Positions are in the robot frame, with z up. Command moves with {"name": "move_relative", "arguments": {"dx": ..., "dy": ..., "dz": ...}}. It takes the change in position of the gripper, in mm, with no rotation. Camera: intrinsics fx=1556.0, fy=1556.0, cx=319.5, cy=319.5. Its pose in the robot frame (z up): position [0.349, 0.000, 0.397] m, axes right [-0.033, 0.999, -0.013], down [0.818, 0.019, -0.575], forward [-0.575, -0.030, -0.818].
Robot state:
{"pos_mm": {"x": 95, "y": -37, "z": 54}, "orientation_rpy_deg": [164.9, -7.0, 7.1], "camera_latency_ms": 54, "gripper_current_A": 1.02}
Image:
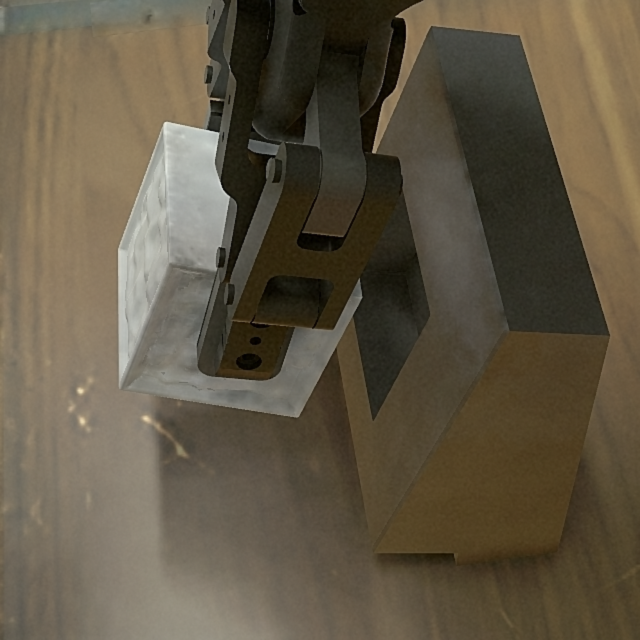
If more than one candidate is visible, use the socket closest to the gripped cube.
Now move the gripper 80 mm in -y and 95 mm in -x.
{"name": "move_relative", "arguments": {"dx": -95, "dy": -80, "dz": 0}}
